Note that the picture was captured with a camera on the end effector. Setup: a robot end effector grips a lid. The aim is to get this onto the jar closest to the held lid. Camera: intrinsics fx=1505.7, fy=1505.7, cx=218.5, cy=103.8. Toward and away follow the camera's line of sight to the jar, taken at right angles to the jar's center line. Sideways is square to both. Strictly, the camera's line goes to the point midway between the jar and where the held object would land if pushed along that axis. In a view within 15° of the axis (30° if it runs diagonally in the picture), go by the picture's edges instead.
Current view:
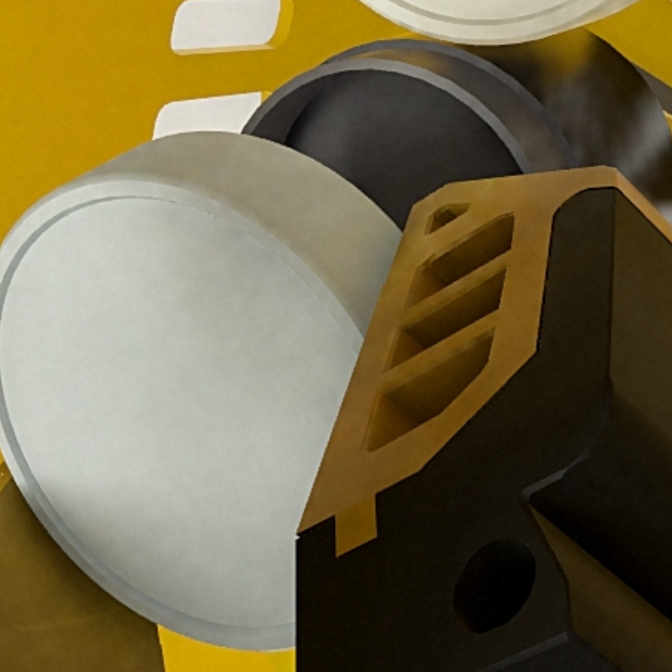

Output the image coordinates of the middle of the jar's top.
[376, 242]

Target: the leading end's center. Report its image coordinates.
[248, 362]

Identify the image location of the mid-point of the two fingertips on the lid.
[256, 347]

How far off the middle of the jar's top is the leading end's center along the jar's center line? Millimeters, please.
33.8 mm

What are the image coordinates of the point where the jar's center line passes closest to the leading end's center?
[242, 311]

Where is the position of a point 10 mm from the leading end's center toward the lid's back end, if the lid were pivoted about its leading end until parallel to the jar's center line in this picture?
[200, 389]

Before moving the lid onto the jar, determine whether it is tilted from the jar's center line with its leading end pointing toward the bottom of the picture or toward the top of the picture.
Up

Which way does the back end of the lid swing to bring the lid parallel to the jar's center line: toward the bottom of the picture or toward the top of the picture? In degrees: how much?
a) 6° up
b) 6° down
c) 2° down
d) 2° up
a

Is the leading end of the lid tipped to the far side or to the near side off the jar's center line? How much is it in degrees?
4° to the near side

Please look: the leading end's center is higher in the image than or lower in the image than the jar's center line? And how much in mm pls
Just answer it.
5.2 mm lower

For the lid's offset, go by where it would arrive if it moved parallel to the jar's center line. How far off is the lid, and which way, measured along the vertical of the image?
5.2 mm toward the bottom
